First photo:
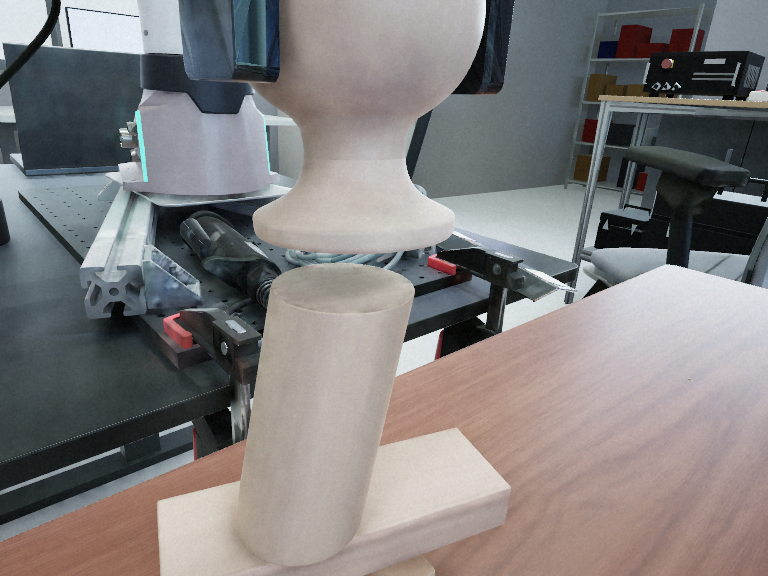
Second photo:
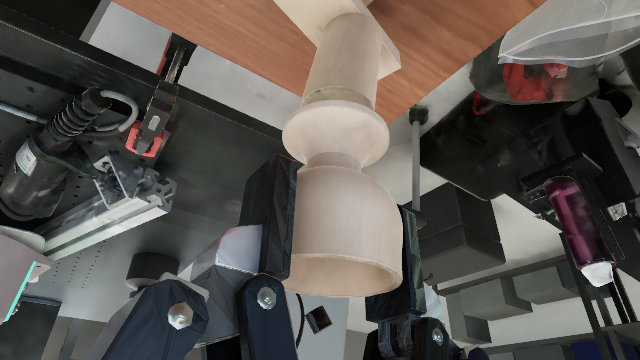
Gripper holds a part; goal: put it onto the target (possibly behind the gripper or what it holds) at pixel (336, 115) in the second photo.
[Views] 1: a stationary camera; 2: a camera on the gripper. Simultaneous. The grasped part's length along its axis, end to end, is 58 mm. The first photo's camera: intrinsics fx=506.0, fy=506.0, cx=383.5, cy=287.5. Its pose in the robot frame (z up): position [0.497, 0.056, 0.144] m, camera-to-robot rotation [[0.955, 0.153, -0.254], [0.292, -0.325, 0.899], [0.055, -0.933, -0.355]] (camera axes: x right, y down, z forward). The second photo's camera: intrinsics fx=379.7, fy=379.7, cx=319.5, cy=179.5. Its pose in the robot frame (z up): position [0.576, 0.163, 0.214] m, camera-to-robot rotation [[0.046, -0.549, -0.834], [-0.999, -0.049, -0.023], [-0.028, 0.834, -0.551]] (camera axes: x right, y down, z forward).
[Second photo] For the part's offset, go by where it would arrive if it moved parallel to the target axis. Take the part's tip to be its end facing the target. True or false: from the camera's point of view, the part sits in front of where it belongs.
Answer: True
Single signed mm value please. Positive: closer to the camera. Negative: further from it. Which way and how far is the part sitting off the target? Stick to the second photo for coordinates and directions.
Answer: 2
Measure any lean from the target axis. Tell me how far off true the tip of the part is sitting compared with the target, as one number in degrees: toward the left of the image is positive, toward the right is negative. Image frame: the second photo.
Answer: -2.1°
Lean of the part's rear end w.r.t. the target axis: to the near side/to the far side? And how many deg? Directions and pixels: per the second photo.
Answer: 3.1 degrees to the far side
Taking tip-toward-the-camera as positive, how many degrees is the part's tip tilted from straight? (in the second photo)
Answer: 3.1 degrees
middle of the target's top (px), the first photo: [343, 284]
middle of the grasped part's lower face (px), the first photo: [355, 231]
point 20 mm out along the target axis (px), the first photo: [345, 193]
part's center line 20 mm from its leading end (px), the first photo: [354, 132]
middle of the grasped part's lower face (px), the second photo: [335, 134]
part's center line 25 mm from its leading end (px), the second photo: [332, 190]
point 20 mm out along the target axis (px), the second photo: [335, 153]
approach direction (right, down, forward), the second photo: [0.03, -0.83, 0.55]
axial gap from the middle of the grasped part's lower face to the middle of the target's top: 12 mm
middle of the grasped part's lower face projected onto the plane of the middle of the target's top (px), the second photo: [335, 111]
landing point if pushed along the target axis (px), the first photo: [353, 285]
